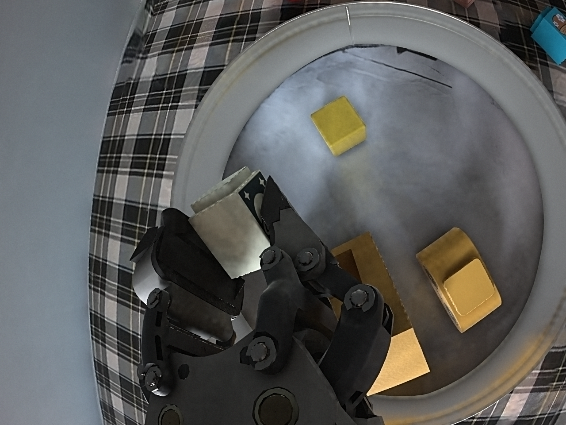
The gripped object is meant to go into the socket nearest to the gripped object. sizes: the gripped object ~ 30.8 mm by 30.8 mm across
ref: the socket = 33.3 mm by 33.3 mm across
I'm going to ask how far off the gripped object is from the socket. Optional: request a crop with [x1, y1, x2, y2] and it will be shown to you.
[160, 110, 400, 350]
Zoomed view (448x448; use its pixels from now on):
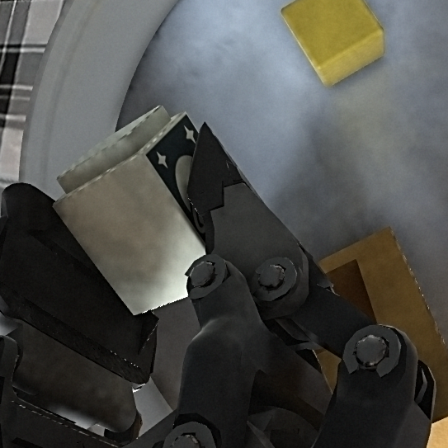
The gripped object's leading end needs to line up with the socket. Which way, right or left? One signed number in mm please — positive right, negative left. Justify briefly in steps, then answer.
Leading end at (196, 266), socket at (315, 313)
Gap along the axis ≈ 32.3 mm
Pushed straight in, it lands at (254, 343)
Its miss has a component of 66.2 px left
Scale that way ≈ 3.38 px/mm
Offset = 66.2 / 3.38 = 19.6 mm
Final answer: 19.6
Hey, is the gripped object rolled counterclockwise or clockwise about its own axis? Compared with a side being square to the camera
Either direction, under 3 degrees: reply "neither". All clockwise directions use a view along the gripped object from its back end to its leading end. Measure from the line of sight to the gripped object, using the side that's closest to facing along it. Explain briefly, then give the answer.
Across its leading end, its midline runs from (153, 283) to (243, 247)
Square to the camera, that would run from (149, 298) to (242, 233)
So it's rolled about 34° clockwise
Final answer: Clockwise
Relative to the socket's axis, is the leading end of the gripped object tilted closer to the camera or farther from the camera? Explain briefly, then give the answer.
If it were straight, the gripped object would be seen about 64° from end-on
It's seen about 70° from end-on
Its back end leans 70 - 64 = 6° farther from the camera, so its leading end points closer to the camera
Final answer: Closer
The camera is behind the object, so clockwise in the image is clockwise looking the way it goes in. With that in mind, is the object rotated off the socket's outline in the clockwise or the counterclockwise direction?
It's rotated off in the clockwise direction.
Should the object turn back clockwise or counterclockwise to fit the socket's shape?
counterclockwise
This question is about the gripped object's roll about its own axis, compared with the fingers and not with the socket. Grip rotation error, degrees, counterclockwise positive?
-10°
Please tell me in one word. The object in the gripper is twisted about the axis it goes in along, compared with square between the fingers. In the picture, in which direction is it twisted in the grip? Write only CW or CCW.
CW
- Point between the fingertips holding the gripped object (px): (150, 186)
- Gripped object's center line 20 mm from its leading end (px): (154, 207)
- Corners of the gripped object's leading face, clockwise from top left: (171, 254), (255, 218), (228, 281), (133, 316)
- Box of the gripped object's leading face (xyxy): [133, 218, 255, 316]
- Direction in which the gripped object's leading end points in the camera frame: [0.52, 0.81, 0.26]
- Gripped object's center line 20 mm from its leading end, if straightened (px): (154, 210)
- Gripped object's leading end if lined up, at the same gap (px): (261, 231)
